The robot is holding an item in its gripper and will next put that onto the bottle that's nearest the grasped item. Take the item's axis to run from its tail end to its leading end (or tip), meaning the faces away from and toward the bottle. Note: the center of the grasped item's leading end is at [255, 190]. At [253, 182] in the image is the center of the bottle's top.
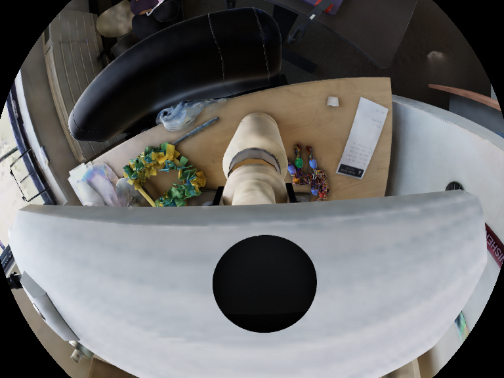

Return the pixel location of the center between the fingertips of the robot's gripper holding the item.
[255, 188]
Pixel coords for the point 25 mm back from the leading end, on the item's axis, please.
[254, 203]
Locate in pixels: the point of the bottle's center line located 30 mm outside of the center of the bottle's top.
[252, 197]
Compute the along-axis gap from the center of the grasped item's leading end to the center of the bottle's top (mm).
7 mm
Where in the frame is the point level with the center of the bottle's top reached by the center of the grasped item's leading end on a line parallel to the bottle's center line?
[255, 187]
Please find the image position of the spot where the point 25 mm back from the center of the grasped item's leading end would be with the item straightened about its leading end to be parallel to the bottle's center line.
[254, 203]
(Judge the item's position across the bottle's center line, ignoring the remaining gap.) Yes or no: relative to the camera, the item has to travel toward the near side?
Yes
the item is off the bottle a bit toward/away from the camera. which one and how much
away, 7 mm
